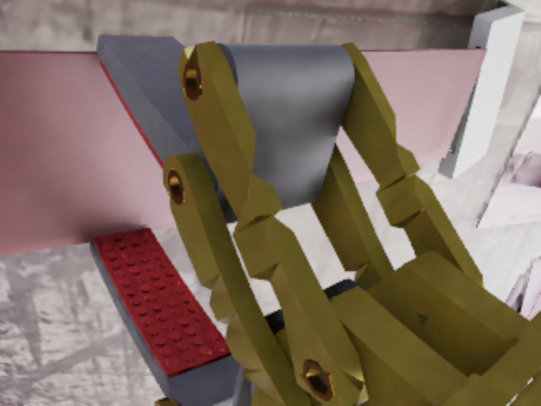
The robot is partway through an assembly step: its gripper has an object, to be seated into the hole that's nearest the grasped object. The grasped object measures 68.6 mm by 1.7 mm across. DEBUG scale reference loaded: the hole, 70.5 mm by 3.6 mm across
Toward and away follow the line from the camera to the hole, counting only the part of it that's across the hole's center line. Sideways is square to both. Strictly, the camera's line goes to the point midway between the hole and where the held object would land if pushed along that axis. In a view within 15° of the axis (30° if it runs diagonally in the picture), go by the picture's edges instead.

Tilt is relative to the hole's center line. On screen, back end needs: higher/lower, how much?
Lower, 11°
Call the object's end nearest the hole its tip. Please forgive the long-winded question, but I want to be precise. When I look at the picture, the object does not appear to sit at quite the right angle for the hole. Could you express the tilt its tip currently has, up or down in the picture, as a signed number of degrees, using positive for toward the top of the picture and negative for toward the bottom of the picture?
-11°
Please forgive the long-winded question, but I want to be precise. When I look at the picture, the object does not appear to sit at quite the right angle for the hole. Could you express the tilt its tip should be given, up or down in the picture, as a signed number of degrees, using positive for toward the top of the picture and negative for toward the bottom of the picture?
+11°
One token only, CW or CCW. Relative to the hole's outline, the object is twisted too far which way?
CW
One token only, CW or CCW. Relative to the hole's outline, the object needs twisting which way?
CCW
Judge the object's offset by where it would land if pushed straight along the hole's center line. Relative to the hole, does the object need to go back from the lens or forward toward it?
Back from the lens, 5.8 mm.
